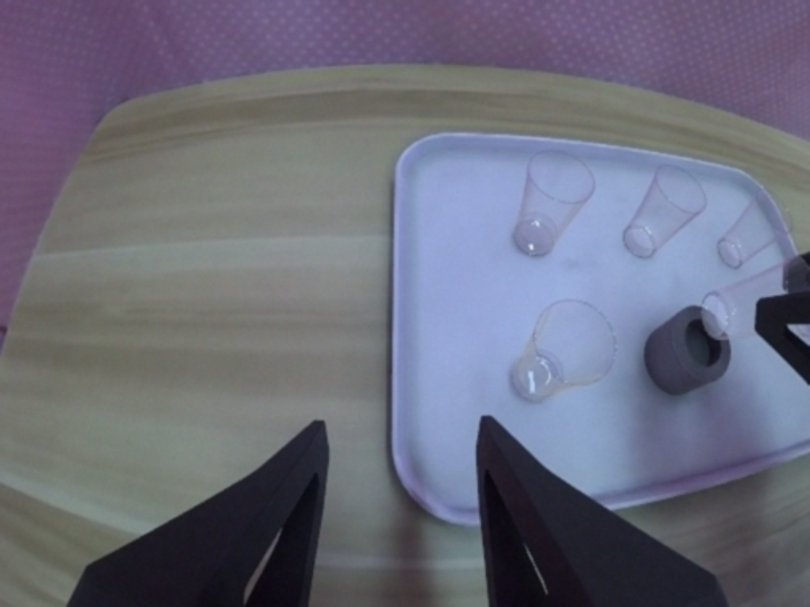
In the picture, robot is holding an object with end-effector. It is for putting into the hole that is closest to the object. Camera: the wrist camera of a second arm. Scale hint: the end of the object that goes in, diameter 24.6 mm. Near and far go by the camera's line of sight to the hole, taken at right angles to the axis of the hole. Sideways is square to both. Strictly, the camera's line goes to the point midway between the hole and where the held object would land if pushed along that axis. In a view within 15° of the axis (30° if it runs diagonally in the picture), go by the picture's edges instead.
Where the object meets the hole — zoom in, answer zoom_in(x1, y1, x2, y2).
zoom_in(620, 230, 780, 390)
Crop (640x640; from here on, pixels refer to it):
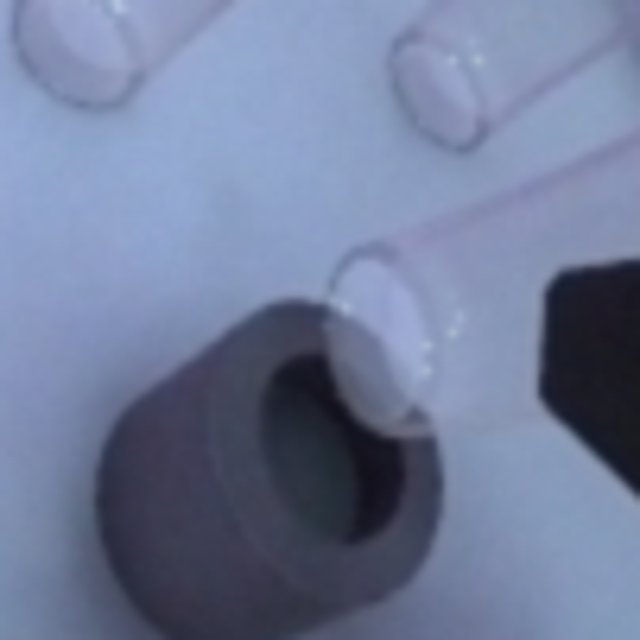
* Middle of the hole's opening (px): (334,446)
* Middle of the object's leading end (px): (377,341)
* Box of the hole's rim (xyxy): [258, 352, 404, 544]
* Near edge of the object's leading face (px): (326,374)
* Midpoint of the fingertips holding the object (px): (604,251)
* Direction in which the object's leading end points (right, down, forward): [-0.13, 0.17, 0.98]
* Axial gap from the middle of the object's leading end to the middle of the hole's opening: 9.2 mm
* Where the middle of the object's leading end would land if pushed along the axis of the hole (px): (335,370)
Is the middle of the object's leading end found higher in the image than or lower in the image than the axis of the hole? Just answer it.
Higher
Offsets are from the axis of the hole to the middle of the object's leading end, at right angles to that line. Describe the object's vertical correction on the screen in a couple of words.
Move it down
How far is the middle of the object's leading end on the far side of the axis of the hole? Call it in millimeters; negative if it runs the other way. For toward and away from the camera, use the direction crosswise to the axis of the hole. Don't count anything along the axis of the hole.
+7.0
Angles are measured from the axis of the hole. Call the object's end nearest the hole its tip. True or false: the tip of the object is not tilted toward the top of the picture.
False
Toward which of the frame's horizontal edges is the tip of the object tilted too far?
Toward the top edge
